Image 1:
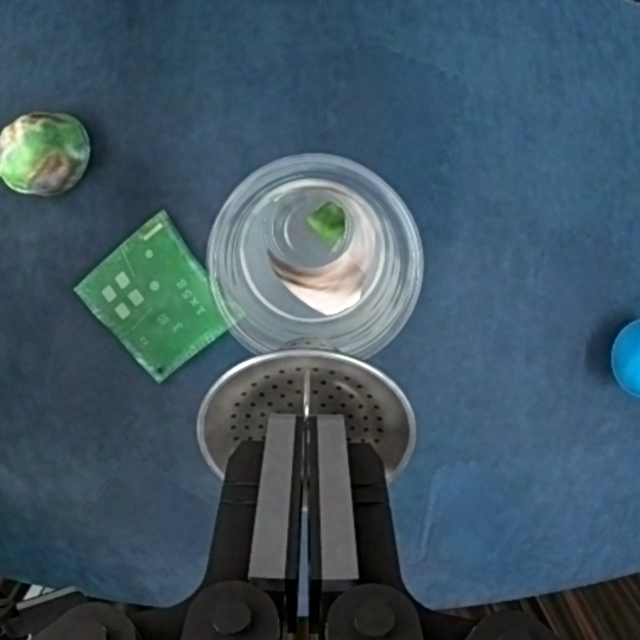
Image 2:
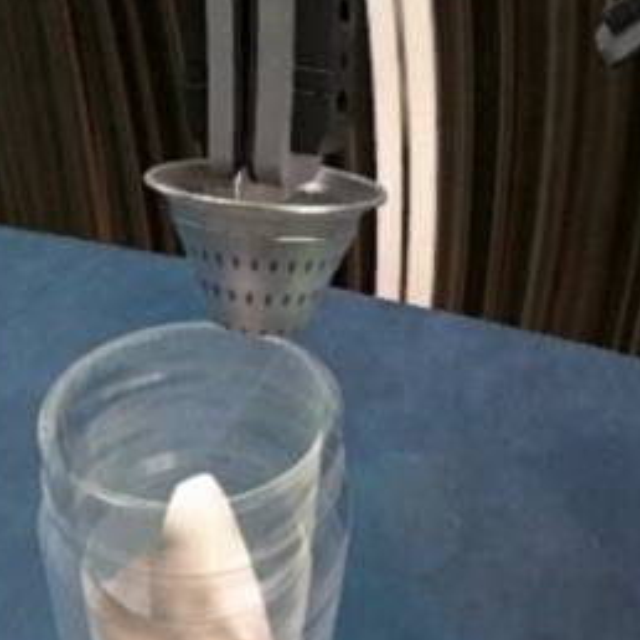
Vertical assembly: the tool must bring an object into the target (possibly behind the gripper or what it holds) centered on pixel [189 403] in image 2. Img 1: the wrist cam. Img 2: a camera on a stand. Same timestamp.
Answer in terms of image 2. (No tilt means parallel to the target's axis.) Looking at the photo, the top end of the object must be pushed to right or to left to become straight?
left

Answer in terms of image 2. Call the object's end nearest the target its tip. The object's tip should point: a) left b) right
b

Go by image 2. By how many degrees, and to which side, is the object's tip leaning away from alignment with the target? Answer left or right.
8 degrees, left

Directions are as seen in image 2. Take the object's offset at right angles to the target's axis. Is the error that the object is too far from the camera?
Yes

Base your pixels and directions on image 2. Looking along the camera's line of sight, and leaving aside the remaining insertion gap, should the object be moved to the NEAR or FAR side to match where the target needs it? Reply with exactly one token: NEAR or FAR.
NEAR

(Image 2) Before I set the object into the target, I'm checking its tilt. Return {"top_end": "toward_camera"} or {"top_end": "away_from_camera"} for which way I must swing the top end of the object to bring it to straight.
{"top_end": "toward_camera"}

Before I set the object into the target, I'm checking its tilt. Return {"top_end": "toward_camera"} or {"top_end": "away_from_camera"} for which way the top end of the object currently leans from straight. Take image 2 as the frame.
{"top_end": "away_from_camera"}

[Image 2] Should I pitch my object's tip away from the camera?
Yes.

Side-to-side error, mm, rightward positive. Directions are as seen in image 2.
14 mm

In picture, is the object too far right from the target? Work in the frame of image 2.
Yes
